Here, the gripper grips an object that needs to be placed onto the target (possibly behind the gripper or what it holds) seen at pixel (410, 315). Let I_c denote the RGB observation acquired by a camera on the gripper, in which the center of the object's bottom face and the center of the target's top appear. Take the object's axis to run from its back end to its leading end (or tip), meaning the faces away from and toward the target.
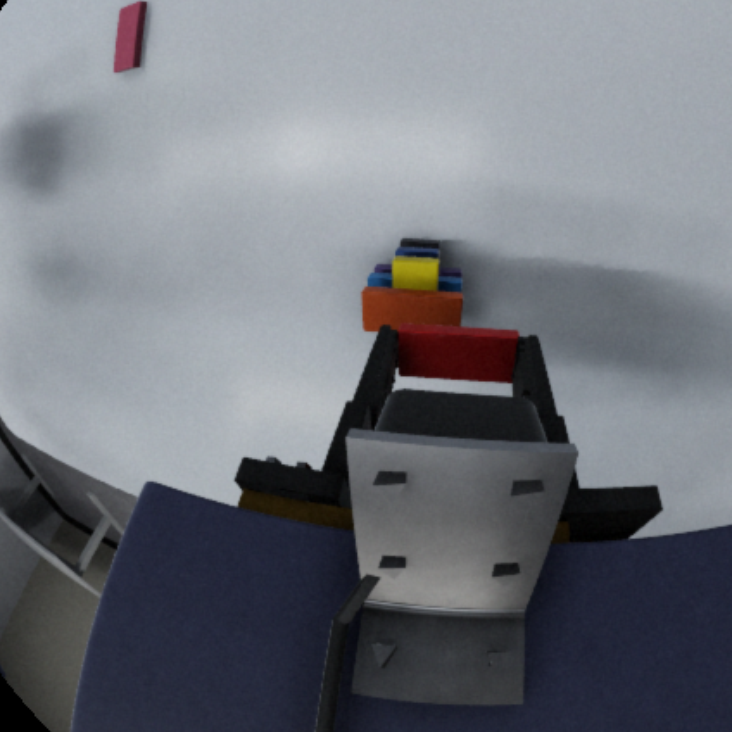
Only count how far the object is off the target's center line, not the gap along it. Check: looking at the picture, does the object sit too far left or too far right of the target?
Too far right
